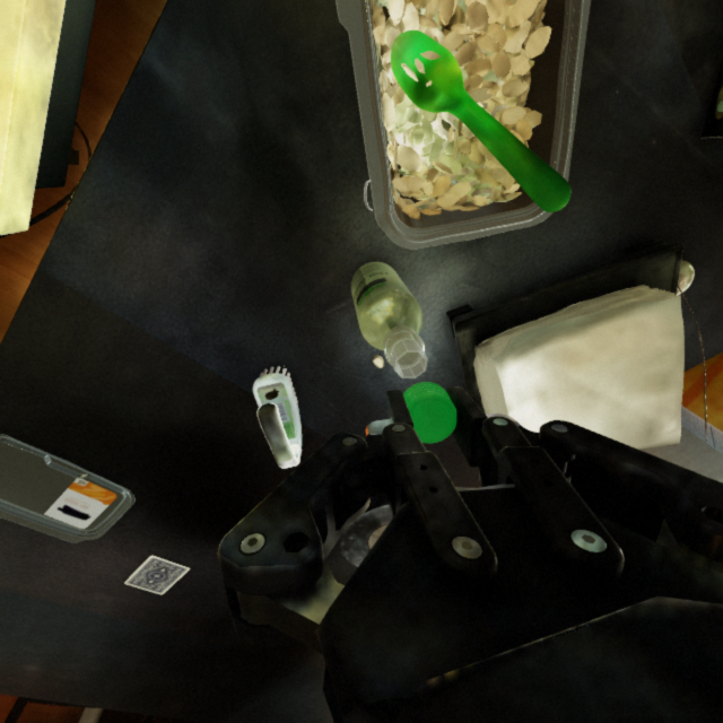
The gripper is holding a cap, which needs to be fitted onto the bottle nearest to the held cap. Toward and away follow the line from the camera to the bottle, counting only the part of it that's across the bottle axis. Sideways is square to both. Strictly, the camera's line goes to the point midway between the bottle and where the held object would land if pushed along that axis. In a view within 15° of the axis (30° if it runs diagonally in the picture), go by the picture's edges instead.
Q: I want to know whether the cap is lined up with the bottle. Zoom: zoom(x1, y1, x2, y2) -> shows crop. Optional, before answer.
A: zoom(350, 320, 480, 450)
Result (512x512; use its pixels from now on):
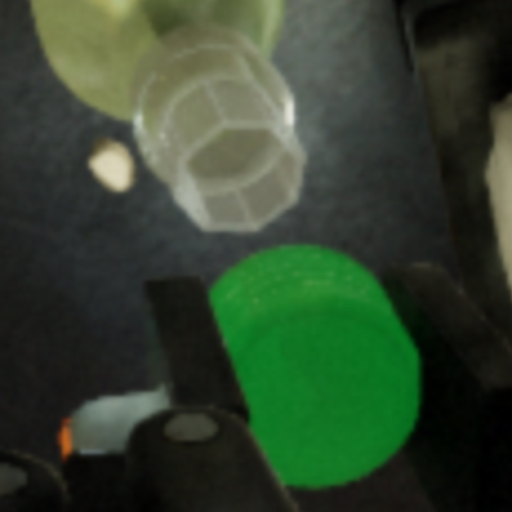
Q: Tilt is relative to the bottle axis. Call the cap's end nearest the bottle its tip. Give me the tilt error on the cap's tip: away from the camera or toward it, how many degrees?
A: Away from the camera, 12°
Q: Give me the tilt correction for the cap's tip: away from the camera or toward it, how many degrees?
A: Toward the camera, 12°
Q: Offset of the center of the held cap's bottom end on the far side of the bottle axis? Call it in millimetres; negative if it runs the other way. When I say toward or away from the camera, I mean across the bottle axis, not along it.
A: +4.2
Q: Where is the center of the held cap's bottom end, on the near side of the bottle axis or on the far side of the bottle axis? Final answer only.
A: Far side
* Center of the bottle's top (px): [240, 177]
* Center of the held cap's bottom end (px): [290, 332]
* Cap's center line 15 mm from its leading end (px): [314, 386]
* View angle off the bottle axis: 33°
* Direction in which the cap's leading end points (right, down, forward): [-0.01, -0.31, 0.95]
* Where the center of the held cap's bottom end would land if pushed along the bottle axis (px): [235, 205]
